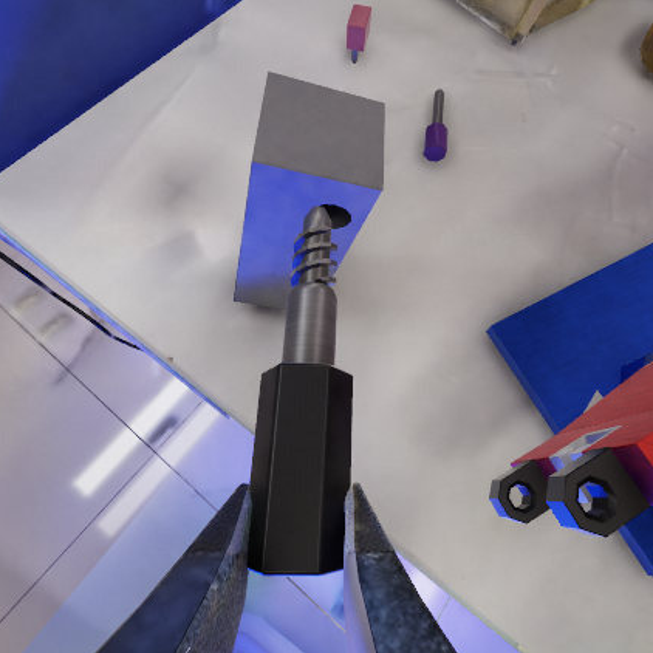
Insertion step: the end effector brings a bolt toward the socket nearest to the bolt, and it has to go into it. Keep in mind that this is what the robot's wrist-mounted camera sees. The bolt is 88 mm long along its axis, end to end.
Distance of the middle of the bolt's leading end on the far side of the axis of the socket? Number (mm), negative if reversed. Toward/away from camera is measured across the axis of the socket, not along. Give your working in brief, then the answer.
Leading end at (318, 209), socket at (329, 217)
Gap along the axis ≈ 14.5 mm
Pushed straight in, it lands at (322, 169)
Its miss has a component of 46.2 px nearer to the camera
Scale that way ≈ 1.86 px/mm
Offset = 46.2 / 1.86 = 24.8 mm
Answer: -24.8

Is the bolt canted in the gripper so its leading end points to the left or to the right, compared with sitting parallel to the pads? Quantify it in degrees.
1° right

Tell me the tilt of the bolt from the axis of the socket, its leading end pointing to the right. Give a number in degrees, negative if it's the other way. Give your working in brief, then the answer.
Leading end at (318, 209)
50 mm back along its center line: (307, 383)
If it were straight, that would be at (301, 382)
The difference has a component of 5.2 px to the right
At about 4.18 px/mm, that's 5.2 / 4.18 = 1.2 mm
Its back end leans asin(1.2 / 50) = 1° that way, so its leading end points to the left
Answer: -1
